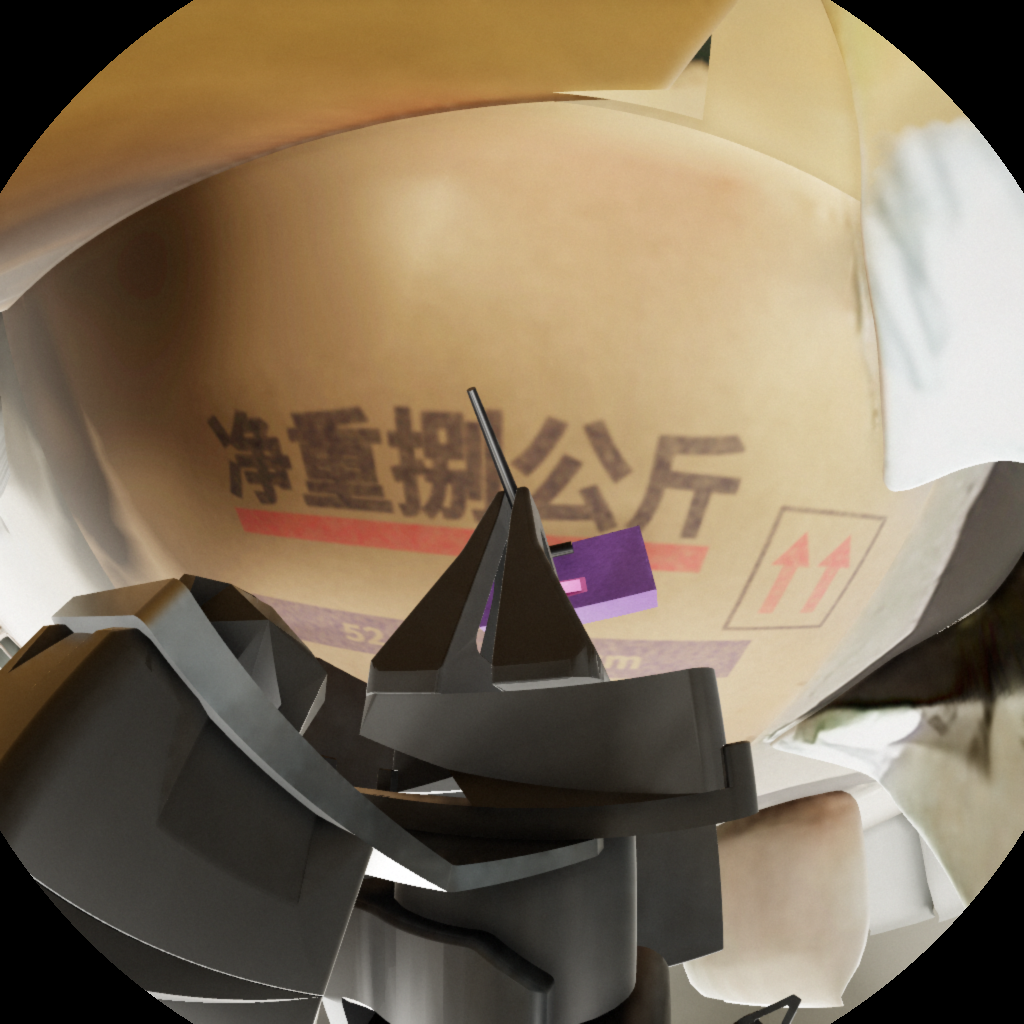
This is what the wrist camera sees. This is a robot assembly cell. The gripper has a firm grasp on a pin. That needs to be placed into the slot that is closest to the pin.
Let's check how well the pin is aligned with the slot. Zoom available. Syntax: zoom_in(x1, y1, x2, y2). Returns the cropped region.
zoom_in(370, 390, 670, 690)
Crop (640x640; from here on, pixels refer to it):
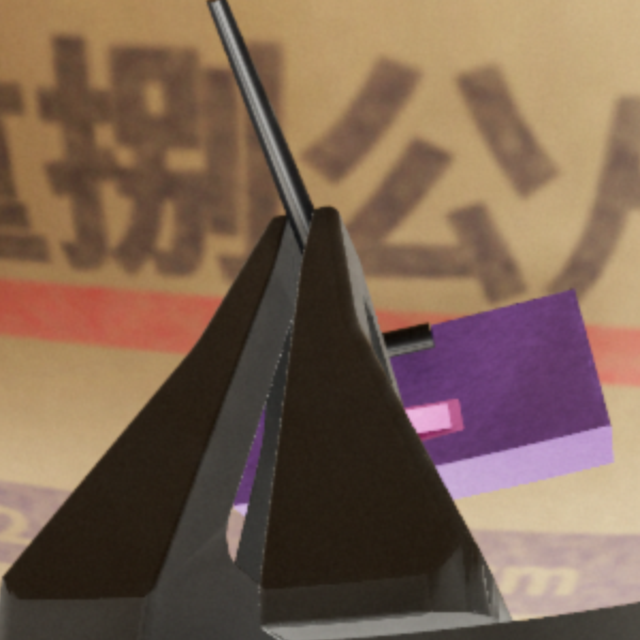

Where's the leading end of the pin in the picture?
(359, 360)

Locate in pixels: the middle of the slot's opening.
(379, 432)

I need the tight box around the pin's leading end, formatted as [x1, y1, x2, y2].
[285, 335, 436, 384]

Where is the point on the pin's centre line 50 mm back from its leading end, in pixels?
(268, 132)

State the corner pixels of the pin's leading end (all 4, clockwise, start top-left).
(285, 367), (433, 335), (436, 352), (285, 384)

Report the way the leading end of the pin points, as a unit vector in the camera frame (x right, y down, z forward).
[0.30, 0.74, 0.61]

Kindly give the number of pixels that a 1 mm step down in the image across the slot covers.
4.5

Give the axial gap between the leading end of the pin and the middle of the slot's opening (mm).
24.6 mm

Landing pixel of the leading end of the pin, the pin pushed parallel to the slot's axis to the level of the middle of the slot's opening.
(392, 413)

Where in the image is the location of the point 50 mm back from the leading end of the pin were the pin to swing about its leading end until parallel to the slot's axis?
(256, 197)

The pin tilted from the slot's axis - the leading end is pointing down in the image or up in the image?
Down

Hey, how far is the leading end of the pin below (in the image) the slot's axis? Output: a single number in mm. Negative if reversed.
-3.8

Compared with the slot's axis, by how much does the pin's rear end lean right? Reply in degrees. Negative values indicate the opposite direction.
+1

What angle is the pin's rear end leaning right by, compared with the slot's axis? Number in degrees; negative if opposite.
+1
